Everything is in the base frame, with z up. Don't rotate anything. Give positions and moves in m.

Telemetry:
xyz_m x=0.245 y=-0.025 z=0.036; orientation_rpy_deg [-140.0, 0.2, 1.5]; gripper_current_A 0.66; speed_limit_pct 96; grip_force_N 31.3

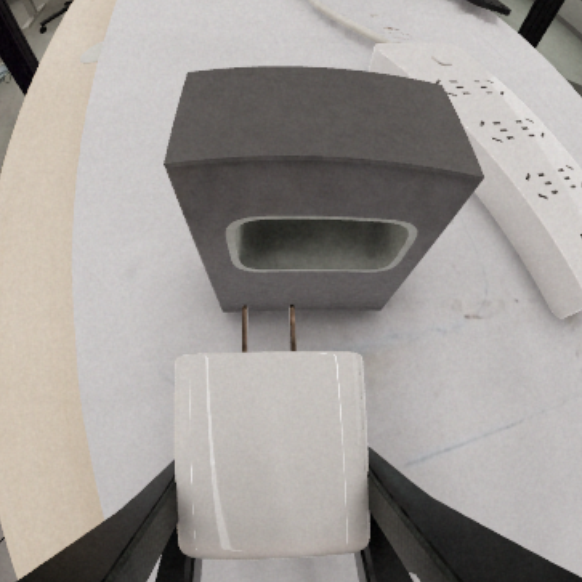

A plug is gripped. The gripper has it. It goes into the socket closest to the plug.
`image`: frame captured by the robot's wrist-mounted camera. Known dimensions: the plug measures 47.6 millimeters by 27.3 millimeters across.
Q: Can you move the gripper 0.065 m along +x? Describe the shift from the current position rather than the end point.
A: x=0.065 y=0.000 z=0.000
